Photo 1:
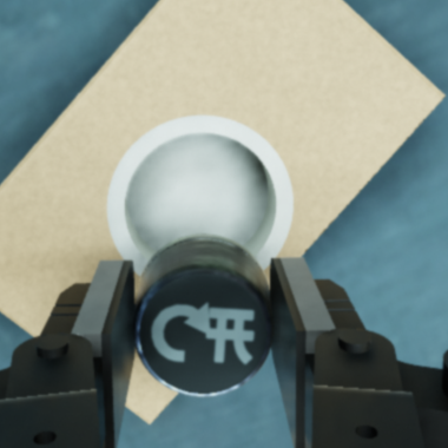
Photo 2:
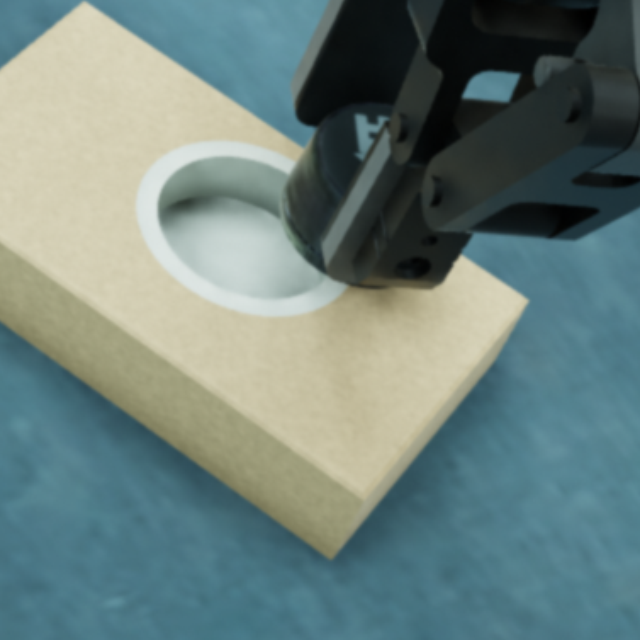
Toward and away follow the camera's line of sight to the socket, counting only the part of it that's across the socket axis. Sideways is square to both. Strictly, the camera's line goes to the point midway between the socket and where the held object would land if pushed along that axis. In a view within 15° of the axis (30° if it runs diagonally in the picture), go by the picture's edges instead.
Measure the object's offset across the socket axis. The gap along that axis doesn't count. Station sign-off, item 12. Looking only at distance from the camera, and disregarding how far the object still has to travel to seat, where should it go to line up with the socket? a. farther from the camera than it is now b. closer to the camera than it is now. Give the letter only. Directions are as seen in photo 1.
b
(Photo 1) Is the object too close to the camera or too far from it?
Too far
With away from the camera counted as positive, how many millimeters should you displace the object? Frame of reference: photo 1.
-20.1 mm
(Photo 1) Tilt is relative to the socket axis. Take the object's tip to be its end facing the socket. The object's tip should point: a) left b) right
a
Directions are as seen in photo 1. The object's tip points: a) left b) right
b
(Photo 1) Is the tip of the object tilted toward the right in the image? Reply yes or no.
yes
